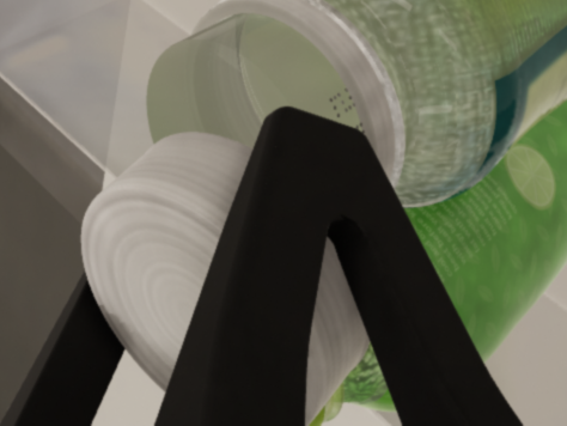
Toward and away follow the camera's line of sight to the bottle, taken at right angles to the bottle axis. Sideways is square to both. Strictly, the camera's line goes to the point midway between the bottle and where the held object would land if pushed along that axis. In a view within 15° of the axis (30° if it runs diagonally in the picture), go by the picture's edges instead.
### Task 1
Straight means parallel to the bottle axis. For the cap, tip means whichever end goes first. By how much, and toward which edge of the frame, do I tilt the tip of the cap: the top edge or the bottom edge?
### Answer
7° toward the bottom edge
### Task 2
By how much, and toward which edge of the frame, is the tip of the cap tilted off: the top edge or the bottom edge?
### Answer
7° toward the top edge
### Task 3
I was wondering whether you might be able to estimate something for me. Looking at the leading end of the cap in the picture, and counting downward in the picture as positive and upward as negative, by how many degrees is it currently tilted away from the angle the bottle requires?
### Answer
-7°
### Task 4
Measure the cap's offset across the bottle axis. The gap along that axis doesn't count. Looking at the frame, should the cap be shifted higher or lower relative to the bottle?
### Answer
Higher
